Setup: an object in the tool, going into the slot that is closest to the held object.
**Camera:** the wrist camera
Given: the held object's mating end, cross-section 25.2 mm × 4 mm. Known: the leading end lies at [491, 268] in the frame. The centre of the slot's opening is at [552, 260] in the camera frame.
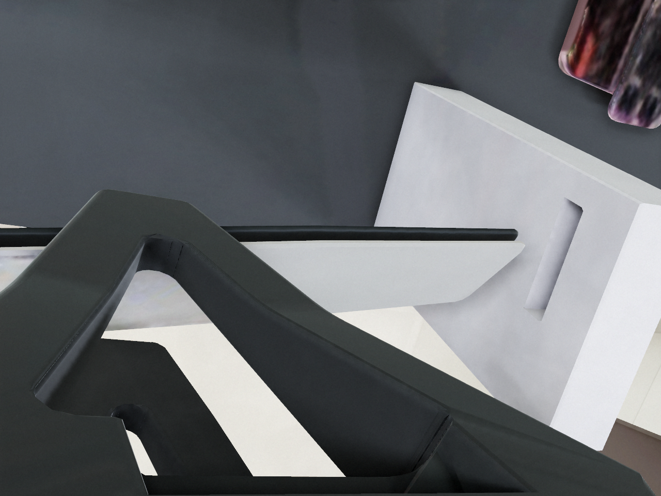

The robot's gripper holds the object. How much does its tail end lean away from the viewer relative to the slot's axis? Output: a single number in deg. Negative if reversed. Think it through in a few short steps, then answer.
If it were straight, the object would be seen about 55° from end-on
It's seen about 42° from end-on
Its tail end leans 55 - 42 = 13° toward the viewer, so its leading end points away from the viewer
Answer: -13
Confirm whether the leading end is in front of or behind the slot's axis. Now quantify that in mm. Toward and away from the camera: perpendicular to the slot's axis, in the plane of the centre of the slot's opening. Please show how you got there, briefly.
Leading end at [491, 268], slot at [552, 260]
Gap along the axis ≈ 15.1 mm
Pushed straight in, it lands at [546, 273]
Its miss has a component of 5.1 px away from the viewer
Scale that way ≈ 2.89 px/mm
Offset = 5.1 / 2.89 = 1.8 mm
Answer: 1.8 mm behind
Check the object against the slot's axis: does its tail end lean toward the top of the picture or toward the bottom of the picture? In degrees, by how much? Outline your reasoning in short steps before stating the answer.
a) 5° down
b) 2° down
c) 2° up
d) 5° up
Leading end at [491, 268]
50 mm back along its center line: [306, 274]
If it were straight, that would be at [280, 248]
The difference has a component of 22.3 px toward the bottom of the picture
At about 5.27 px/mm, that's 22.3 / 5.27 = 4.2 mm
Its tail end leans asin(4.2 / 50) = 5° that way, so its leading end points toward the top of the picture
Answer: a
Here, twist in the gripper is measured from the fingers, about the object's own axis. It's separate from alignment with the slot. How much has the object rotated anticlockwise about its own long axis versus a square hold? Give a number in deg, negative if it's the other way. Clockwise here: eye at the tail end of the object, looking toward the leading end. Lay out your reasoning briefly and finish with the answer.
Across its leading end, its midline runs from [487, 260] to [495, 276]
Square in the fingers, that would run from [486, 262] to [497, 273]
So it's rolled about 21° clockwise
Answer: -21
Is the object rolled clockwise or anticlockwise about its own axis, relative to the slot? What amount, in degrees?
33° clockwise
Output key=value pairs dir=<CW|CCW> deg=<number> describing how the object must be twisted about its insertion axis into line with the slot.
dir=CCW deg=33
